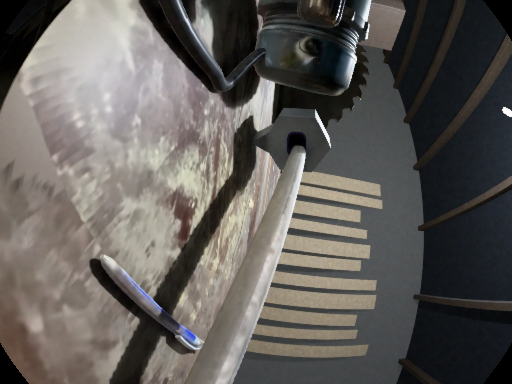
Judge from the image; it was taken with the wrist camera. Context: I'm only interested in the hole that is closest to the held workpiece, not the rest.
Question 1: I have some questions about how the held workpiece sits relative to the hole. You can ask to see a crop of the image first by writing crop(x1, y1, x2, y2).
crop(230, 110, 340, 220)
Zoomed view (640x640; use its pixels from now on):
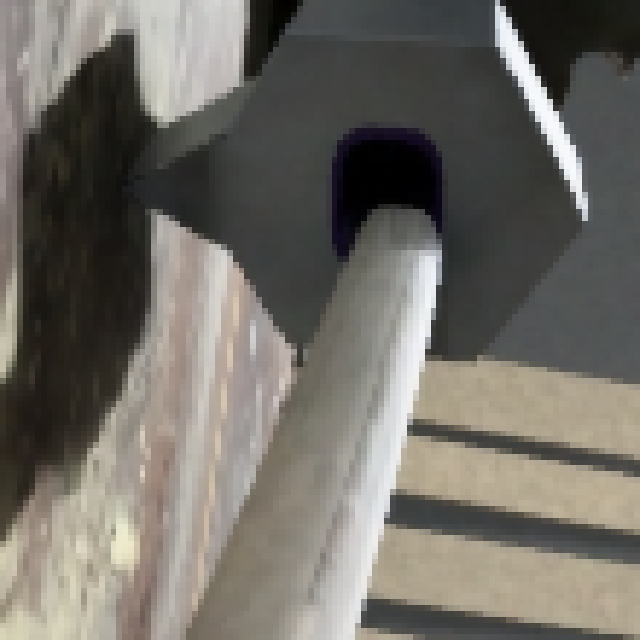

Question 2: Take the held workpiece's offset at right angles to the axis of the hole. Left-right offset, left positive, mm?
-4.7 mm

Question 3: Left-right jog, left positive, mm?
4.7 mm

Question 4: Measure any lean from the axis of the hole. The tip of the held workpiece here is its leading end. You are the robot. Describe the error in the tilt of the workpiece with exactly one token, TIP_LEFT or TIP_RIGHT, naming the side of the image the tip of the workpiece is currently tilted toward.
TIP_RIGHT

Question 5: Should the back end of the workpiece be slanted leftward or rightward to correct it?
It should be slanted rightward.

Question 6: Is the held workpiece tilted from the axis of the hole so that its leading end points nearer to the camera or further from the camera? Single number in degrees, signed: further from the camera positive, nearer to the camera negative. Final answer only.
-1

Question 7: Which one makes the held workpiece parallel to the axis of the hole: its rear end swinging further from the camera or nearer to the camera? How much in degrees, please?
1° nearer

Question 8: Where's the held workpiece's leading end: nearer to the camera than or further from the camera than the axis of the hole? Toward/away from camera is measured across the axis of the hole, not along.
further

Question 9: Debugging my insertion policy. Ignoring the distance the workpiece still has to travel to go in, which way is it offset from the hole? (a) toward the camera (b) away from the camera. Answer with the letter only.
b

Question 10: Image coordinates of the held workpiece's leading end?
(399, 261)

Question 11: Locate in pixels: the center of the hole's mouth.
(386, 205)

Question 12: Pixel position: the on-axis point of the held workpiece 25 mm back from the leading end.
(380, 320)

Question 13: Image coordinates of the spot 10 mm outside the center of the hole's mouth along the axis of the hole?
(382, 224)

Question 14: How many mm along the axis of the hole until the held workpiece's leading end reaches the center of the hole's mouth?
Can't tell exactly from this far: probably 0 to 19 mm. A closer look would settle it.

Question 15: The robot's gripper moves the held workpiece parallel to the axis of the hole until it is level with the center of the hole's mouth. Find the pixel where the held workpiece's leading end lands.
(400, 256)
